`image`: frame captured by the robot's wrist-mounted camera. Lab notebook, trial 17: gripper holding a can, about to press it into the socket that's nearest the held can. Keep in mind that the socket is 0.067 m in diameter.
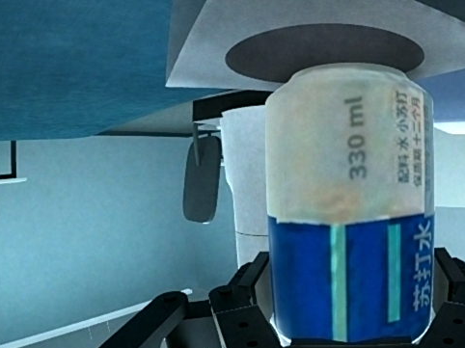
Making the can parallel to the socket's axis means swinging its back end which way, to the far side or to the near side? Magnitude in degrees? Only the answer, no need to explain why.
0°

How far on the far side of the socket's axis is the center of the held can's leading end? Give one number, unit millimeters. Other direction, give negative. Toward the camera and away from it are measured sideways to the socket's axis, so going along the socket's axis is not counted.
22.5

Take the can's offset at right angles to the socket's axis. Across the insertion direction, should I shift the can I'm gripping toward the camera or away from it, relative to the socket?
I should shift it toward the camera.

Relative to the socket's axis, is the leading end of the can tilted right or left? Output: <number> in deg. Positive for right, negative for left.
0

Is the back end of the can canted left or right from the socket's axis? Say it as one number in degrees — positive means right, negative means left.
0

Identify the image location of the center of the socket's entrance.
(324, 61)

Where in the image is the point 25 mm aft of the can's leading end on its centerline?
(349, 140)

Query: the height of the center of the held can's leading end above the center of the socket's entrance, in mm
0.8 mm

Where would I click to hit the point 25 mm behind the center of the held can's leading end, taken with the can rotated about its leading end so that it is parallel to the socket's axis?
(349, 140)

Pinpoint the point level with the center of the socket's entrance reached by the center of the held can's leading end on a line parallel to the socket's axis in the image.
(348, 77)
